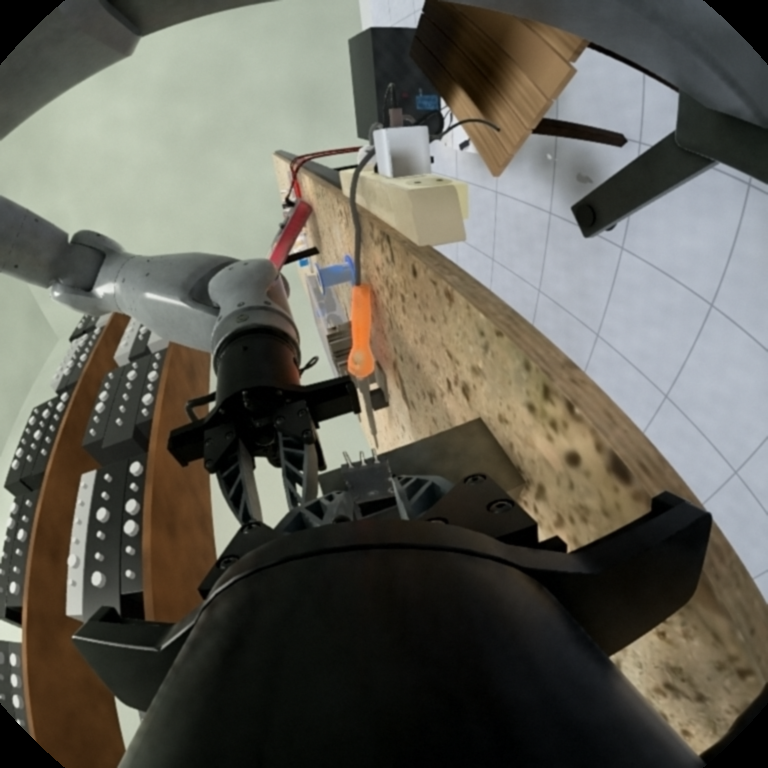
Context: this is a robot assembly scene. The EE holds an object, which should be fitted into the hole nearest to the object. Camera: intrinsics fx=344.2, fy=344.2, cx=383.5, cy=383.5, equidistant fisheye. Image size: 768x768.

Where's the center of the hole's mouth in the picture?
[381, 503]
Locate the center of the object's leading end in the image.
[375, 495]
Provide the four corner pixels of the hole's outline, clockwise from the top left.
[357, 504], [399, 489], [404, 501], [362, 517]
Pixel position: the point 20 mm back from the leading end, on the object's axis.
[366, 471]
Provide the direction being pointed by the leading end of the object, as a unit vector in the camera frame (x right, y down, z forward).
[0.17, 0.75, 0.64]
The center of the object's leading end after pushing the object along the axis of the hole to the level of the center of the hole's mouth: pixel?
[377, 504]
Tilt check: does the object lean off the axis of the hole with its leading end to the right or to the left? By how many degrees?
3° right
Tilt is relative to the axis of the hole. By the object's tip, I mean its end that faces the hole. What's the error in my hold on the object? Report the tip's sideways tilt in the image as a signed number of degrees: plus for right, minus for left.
3°
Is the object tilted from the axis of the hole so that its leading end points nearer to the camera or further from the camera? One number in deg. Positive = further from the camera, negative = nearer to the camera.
-5
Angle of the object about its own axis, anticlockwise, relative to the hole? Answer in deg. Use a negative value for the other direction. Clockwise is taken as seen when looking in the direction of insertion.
-12
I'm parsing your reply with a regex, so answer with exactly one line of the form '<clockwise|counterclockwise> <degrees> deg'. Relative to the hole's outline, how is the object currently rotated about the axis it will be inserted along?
clockwise 12 deg
